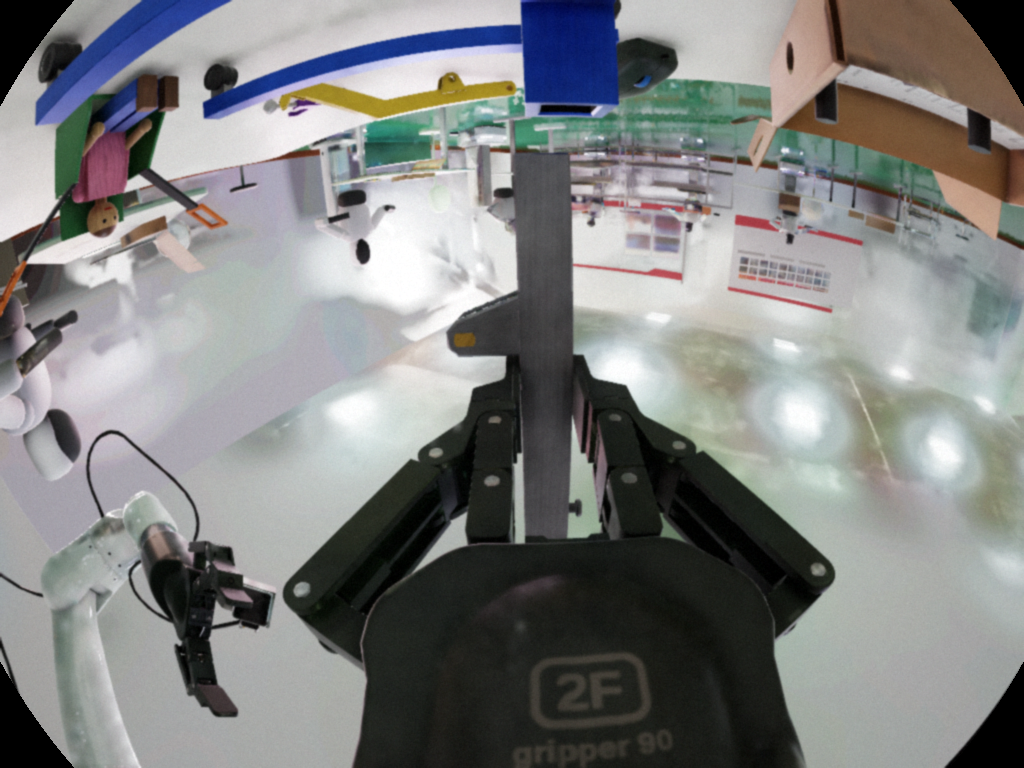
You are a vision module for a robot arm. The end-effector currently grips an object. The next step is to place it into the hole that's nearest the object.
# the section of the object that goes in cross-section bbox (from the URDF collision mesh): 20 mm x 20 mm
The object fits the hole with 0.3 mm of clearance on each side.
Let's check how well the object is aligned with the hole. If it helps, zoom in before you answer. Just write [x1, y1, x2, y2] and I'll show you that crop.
[420, 80, 690, 350]
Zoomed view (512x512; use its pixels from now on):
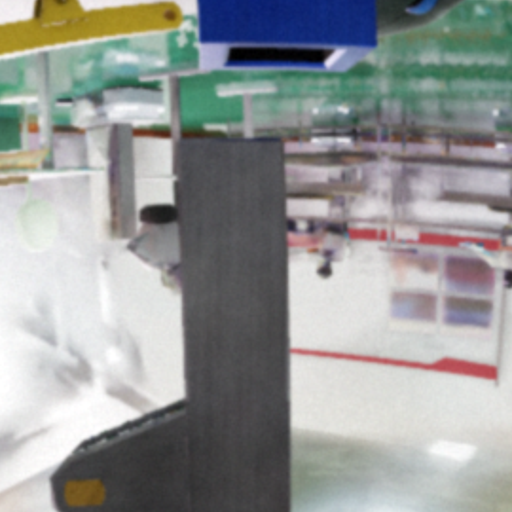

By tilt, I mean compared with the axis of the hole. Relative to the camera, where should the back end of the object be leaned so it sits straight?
Away from the camera

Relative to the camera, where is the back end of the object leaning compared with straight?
Toward the camera

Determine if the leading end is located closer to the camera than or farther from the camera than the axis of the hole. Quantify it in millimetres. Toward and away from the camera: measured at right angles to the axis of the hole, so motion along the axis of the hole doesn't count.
Can't tell exactly from this view: probably between 8.0 mm closer and 2.0 mm farther. A closer look or another angle would help.

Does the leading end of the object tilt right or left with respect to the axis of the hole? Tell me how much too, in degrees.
1° left
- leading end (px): x=227, y=148
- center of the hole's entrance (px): x=280, y=57
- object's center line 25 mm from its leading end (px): x=232, y=270
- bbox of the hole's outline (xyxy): [224, 47, 343, 67]
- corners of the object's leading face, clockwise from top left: x=175, y=138, x=284, y=137, x=273, y=157, x=177, y=159
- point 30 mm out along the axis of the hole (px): x=283, y=199
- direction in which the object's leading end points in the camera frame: [-0.04, -0.94, -0.34]
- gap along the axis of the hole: 19.4 mm
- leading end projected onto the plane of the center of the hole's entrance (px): x=224, y=55
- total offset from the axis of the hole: 11.4 mm
